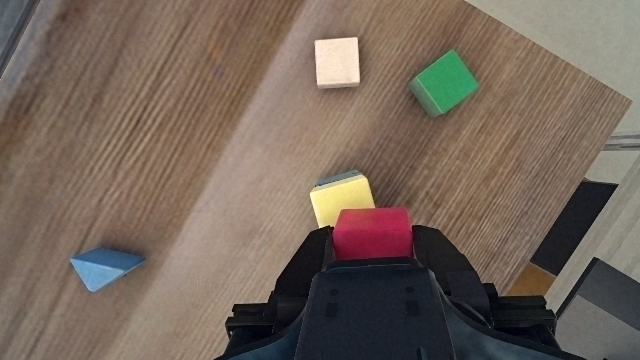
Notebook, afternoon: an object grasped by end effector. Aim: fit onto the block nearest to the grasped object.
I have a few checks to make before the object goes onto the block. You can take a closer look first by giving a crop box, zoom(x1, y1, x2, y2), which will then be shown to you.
zoom(260, 70, 540, 350)
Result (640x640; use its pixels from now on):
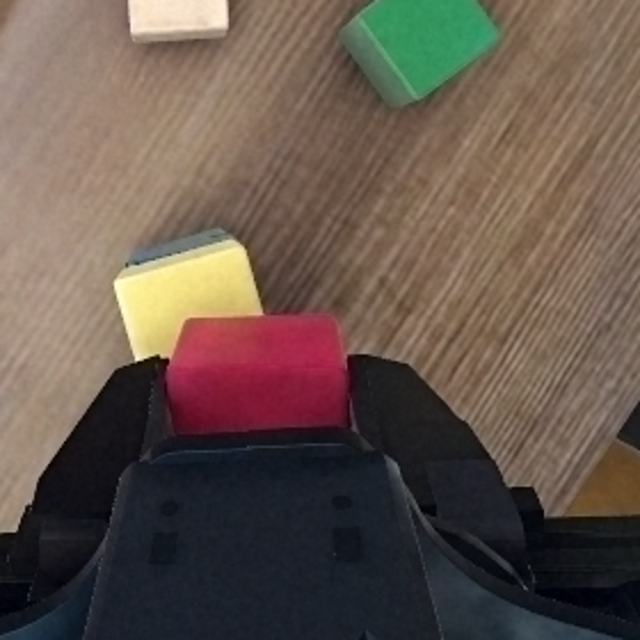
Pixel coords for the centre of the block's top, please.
(215, 394)
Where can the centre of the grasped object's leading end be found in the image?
(263, 383)
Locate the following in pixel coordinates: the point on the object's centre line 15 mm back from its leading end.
(263, 415)
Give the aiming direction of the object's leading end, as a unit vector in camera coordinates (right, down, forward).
[0.15, -0.24, 0.96]
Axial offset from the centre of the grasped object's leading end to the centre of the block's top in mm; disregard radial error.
Unclear from nearly end-on: probably 1 to 21 mm. A look from the side would help.
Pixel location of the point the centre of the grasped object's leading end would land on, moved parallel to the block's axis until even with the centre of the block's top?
(258, 371)
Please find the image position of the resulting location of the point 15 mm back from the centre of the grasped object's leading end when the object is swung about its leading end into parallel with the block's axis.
(272, 402)
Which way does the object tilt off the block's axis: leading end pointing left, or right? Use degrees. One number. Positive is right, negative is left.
6.3
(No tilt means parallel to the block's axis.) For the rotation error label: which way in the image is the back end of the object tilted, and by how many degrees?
Left, 6.3°
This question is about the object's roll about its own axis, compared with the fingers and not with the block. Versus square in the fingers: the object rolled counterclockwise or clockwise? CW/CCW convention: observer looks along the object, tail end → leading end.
Clockwise
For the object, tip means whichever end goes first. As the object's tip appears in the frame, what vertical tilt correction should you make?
Tip tilted down
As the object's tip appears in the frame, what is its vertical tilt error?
Tip tilted up
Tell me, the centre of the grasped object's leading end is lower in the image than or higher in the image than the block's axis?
Higher
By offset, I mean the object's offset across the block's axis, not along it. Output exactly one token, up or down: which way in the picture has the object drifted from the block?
up
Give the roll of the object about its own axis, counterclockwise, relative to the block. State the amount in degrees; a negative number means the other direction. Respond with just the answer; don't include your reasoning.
-12.1
